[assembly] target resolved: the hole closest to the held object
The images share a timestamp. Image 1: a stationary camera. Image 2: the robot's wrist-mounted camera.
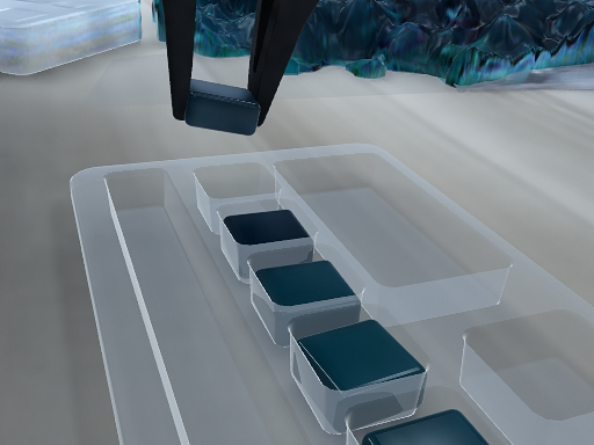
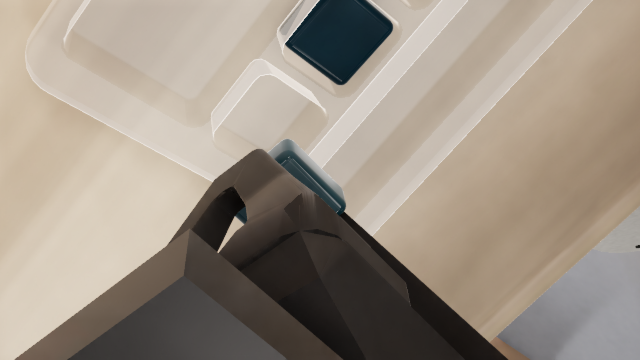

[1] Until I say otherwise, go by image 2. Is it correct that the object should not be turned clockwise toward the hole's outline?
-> Yes
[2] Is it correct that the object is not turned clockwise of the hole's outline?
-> No
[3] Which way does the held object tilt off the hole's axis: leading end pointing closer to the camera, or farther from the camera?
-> farther
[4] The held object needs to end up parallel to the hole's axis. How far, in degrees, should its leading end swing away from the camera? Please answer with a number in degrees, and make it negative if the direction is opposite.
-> -9
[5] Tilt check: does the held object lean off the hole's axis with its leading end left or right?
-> right
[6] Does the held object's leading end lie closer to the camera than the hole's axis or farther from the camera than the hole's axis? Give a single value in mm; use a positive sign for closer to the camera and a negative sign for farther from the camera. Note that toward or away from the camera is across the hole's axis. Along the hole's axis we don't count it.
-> -7
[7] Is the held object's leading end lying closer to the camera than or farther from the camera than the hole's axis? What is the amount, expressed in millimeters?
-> 7 mm farther
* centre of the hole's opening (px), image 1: (236, 179)
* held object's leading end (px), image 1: (216, 123)
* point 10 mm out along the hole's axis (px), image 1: (237, 148)
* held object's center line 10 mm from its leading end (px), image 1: (222, 89)
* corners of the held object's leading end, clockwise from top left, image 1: (179, 108), (244, 119), (255, 138), (184, 127)
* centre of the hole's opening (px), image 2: (270, 128)
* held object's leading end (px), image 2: (285, 188)
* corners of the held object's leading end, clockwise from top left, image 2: (224, 187), (287, 132), (345, 189), (283, 240)
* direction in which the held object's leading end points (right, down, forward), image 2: [-0.07, -0.45, 0.89]
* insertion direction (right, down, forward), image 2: [-0.24, -0.54, 0.81]
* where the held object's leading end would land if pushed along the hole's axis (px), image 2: (272, 153)
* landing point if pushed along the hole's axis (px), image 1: (216, 174)
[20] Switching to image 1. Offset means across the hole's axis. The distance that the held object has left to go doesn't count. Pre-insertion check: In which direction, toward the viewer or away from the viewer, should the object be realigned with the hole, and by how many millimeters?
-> Toward the viewer, 4 mm
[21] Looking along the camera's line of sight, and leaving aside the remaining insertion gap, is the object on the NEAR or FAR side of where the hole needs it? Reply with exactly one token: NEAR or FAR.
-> FAR
